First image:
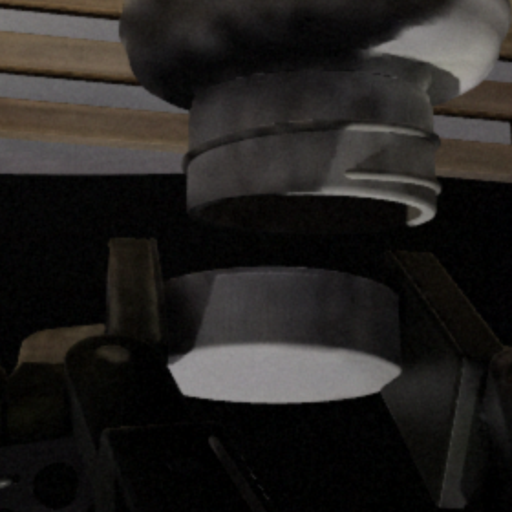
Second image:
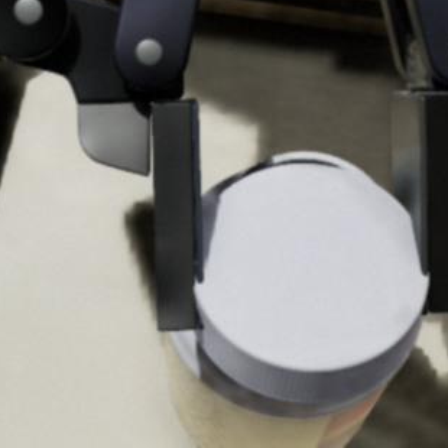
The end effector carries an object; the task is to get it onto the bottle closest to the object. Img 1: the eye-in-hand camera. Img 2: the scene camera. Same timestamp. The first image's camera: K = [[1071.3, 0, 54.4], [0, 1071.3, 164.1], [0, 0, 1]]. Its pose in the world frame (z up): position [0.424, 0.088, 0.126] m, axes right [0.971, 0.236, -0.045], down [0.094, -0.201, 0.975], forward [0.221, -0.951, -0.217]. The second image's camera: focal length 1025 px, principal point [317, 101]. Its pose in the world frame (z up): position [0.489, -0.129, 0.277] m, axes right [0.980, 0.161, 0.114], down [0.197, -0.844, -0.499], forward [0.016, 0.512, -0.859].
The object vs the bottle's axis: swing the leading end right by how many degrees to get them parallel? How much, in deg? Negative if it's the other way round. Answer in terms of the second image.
-4

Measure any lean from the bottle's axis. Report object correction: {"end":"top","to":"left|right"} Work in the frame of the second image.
{"end":"top","to":"right"}

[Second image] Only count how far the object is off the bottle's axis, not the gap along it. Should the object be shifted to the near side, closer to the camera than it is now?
No

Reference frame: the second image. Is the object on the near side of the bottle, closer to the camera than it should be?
Yes

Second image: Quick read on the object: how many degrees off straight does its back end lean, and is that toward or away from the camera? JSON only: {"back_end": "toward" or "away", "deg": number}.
{"back_end": "away", "deg": 10}
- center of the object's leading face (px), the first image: [266, 305]
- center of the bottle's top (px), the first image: [308, 215]
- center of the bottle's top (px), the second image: [308, 232]
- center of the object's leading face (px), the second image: [304, 293]
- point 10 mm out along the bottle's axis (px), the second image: [314, 210]
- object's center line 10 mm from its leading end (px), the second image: [310, 262]
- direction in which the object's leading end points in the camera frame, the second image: [-0.09, 0.65, 0.75]
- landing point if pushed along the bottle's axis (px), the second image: [298, 315]
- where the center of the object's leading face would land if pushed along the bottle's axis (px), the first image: [266, 232]

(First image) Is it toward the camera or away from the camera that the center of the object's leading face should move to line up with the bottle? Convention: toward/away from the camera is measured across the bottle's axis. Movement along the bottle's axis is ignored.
toward

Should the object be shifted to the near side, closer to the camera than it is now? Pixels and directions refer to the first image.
Yes
